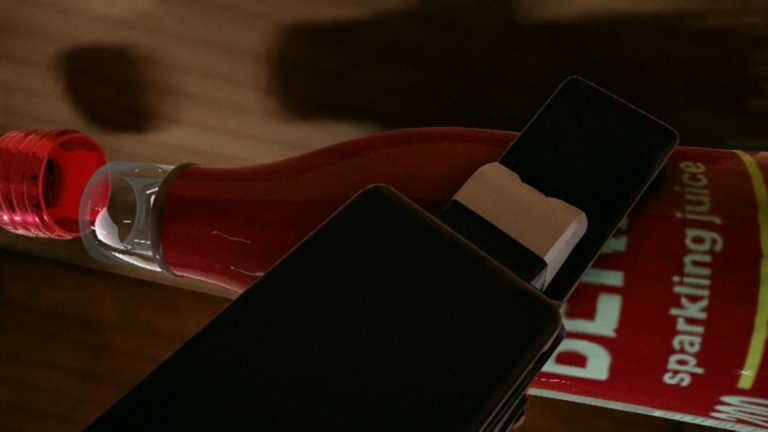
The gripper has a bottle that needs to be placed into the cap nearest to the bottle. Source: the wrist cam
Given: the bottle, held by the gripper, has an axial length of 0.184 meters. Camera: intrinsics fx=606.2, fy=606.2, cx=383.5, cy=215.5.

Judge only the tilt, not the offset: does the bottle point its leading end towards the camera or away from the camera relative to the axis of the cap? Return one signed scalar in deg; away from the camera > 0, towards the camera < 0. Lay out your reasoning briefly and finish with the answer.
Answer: If it were straight, the bottle would be seen about 55° from end-on
It's seen about 54° from end-on
Its rear end leans 55 - 54 = 1° towards the camera, so its leading end points away from the camera
Answer: 1
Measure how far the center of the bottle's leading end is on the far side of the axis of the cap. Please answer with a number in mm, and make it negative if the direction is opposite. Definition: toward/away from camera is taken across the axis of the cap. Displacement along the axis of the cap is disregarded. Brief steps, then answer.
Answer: Leading end at (114, 211), cap at (77, 185)
Gap along the axis ≈ 16.0 mm
Pushed straight in, it lands at (56, 207)
Its miss has a component of 19.6 px towards the camera
Scale that way ≈ 2.81 px/mm
Offset = 19.6 / 2.81 = 7.0 mm
Answer: -7.0
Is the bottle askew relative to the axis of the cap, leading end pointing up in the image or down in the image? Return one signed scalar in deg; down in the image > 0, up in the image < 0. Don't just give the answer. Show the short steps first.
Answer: Leading end at (114, 211)
50 mm back along its center line: (310, 236)
If it were straight, that would be at (312, 226)
The difference has a component of 9.2 px down in the image
At about 4.46 px/mm, that's 9.2 / 4.46 = 2.1 mm
Its rear end leans asin(2.1 / 50) = 2° that way, so its leading end points up in the image
Answer: -2
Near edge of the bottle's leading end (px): (78, 210)
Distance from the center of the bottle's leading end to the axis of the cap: 9.2 mm
